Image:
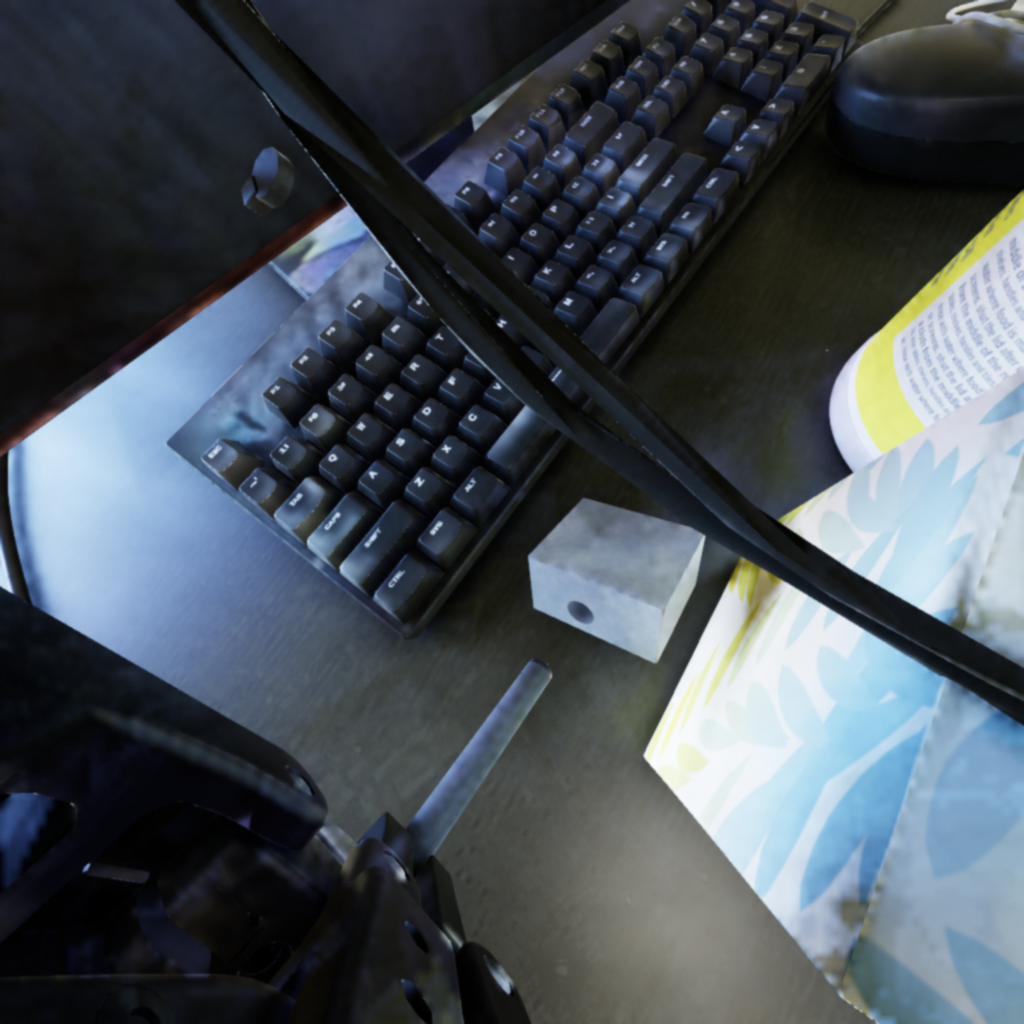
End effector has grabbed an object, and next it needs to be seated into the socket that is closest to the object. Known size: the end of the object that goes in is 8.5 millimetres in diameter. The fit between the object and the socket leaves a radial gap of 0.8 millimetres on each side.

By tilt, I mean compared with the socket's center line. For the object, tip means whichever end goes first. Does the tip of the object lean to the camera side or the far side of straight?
It leans to the far side, by 4°.
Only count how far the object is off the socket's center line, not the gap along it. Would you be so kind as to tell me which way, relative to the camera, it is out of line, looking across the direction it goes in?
Away from the camera
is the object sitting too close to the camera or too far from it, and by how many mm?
too far from the camera, 5.1 mm
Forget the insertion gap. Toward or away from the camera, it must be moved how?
Toward the camera
